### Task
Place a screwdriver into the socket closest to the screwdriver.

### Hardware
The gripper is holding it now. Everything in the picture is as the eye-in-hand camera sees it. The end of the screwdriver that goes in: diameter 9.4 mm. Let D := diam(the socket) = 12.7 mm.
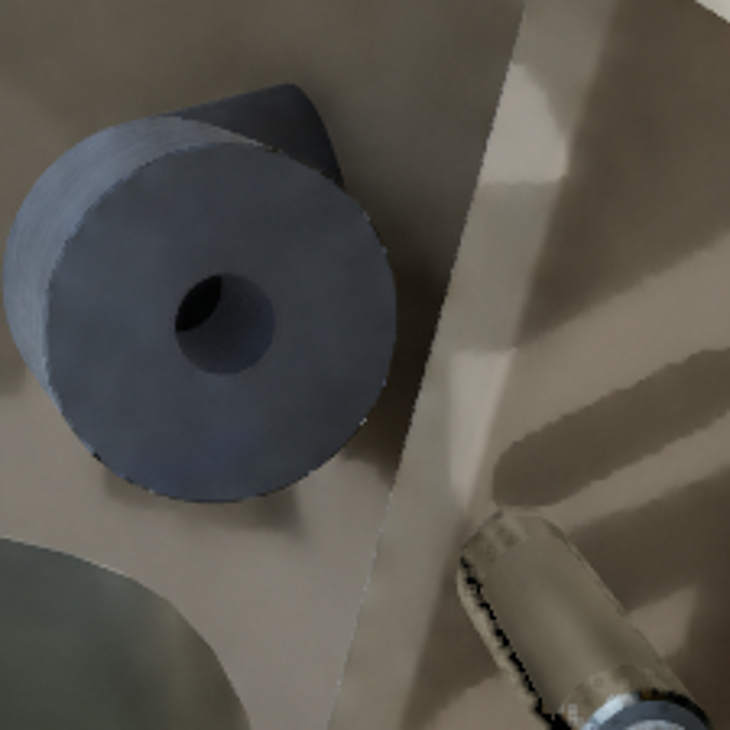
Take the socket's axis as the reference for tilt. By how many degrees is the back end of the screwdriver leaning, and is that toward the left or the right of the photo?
6°, toward the left.
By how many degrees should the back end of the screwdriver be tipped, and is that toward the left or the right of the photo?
6°, toward the right.
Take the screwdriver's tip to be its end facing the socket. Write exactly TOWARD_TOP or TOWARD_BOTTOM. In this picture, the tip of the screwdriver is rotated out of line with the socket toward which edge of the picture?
TOWARD_TOP
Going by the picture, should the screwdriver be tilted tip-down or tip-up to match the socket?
tip-down
